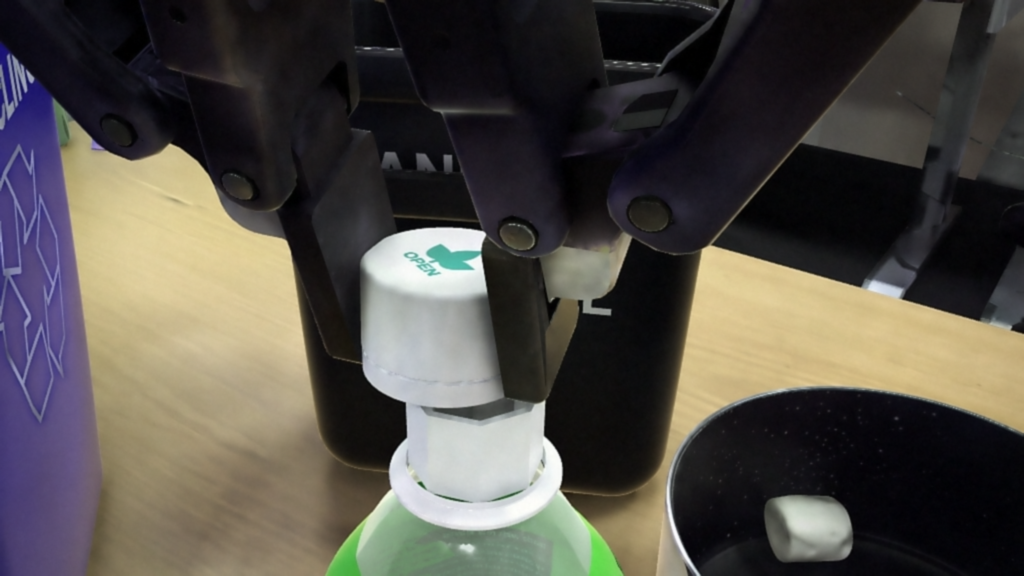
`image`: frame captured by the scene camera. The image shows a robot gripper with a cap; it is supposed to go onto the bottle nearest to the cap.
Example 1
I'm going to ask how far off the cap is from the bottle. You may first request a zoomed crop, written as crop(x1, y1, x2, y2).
crop(240, 200, 610, 570)
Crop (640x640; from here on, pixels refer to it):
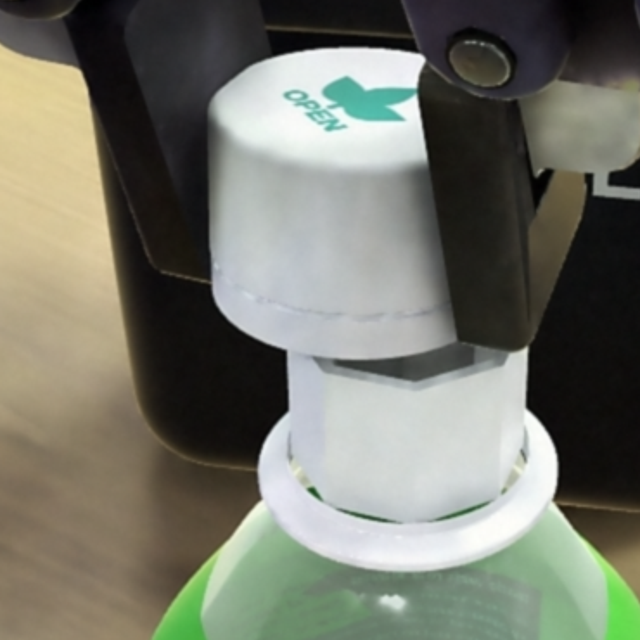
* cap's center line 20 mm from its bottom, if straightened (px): [355, 110]
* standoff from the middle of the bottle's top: 2.9 mm
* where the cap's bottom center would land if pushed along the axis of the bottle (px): [358, 308]
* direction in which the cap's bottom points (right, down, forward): [-0.04, 0.91, 0.42]
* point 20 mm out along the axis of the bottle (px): [409, 146]
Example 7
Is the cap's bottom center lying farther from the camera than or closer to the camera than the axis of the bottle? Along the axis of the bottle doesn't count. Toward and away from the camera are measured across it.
farther
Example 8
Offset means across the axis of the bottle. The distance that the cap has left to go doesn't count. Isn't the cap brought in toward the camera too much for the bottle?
No
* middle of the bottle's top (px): [409, 318]
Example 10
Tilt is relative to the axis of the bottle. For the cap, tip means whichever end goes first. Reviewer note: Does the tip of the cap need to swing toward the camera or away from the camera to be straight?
The tip needs to swing 3.1° away from the camera.
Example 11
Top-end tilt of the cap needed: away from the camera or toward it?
The top end needs tilting 3.1° toward the camera.
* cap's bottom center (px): [358, 284]
